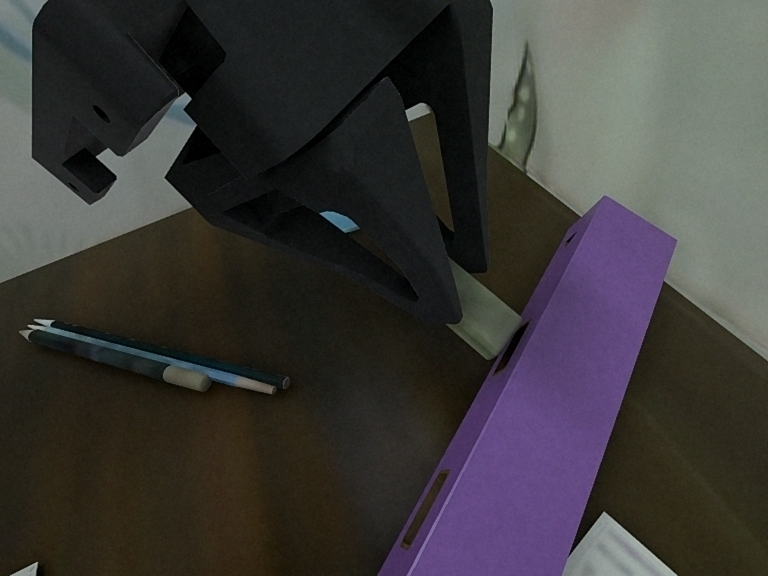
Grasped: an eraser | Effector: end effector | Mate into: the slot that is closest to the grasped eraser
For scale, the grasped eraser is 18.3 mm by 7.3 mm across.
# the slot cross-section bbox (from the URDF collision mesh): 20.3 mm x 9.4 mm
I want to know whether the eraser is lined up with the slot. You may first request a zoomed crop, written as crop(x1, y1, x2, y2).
crop(430, 280, 550, 400)
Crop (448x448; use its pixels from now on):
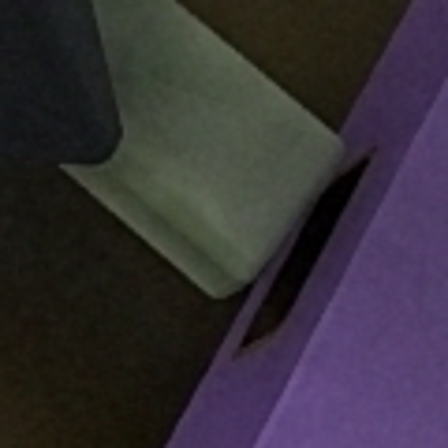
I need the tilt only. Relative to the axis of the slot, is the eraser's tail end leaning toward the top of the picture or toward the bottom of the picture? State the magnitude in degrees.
5.5° up
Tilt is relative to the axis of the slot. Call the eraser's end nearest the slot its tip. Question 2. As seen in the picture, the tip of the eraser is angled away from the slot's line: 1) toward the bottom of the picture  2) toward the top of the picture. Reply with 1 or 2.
1
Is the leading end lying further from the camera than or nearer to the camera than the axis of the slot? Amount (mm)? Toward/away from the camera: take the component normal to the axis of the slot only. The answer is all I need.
2.1 mm nearer
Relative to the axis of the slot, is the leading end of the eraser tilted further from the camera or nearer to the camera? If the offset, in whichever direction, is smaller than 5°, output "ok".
ok
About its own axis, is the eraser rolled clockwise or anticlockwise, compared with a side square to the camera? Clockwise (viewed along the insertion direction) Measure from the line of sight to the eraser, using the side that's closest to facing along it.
Anticlockwise
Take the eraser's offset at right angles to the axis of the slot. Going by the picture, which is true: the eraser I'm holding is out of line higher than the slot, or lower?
higher
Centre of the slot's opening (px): (304, 252)
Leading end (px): (286, 225)
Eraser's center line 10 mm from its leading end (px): (199, 151)
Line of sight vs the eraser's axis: 80.7°
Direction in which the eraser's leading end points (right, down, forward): [0.75, 0.65, -0.15]
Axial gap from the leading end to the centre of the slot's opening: 3.1 mm
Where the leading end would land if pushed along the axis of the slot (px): (316, 245)
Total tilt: 5.9°
